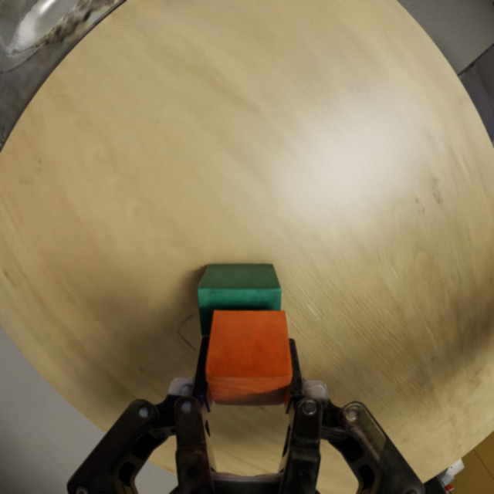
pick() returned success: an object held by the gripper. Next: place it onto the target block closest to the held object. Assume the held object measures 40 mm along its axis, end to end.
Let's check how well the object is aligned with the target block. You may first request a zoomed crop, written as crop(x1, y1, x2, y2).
crop(190, 270, 370, 450)
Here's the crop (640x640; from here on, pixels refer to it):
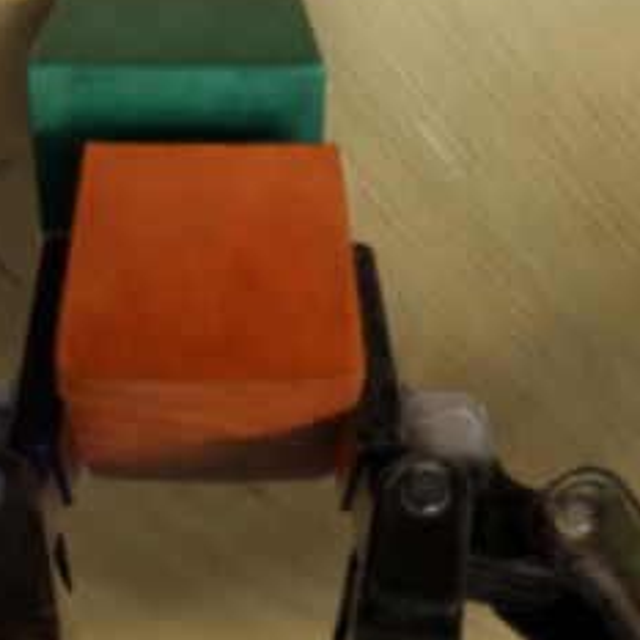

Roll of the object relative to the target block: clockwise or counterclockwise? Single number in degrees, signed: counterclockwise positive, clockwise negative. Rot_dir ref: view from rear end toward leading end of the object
0

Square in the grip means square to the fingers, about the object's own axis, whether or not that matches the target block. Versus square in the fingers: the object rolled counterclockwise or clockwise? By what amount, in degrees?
1 degree counterclockwise

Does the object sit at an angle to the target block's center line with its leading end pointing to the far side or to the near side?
Near side

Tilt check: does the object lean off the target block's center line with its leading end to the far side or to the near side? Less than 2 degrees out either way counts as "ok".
Near side

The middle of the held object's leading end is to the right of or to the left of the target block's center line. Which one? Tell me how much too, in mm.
6 mm right

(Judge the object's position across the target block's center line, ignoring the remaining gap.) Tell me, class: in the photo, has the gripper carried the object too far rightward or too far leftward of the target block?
It has carried it too far rightward.

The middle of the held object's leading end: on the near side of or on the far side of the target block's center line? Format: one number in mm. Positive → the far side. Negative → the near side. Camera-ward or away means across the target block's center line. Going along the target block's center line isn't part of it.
0

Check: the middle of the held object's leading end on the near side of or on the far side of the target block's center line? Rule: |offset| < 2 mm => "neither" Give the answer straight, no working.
neither
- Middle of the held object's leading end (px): [212, 220]
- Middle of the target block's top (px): [177, 197]
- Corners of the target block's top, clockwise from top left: [22, 64], [328, 64], [315, 305], [48, 304]
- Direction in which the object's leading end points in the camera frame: [0.02, -0.54, 0.84]
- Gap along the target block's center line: 8 mm
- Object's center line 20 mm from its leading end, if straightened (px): [211, 293]
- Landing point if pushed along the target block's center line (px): [212, 196]
